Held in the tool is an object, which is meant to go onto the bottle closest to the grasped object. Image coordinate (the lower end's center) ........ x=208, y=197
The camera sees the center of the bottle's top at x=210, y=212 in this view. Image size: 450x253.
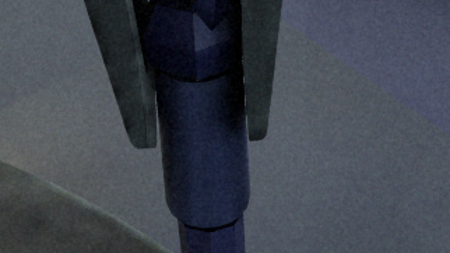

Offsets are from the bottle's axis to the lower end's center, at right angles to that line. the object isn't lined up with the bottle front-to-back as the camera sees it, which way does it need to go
forward, toward the camera
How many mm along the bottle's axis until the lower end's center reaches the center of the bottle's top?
2.2 mm
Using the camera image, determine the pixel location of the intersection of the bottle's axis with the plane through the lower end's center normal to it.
x=209, y=205
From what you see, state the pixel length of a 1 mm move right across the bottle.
4.1
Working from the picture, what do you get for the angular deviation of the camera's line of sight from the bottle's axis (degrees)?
55°
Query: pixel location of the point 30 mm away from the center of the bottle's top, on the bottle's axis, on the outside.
x=202, y=101
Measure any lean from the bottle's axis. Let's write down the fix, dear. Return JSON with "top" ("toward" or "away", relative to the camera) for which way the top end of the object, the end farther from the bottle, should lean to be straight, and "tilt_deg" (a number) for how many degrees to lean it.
{"top": "away", "tilt_deg": 10}
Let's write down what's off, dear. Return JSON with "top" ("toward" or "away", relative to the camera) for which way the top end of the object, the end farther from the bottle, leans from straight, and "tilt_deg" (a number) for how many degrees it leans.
{"top": "toward", "tilt_deg": 10}
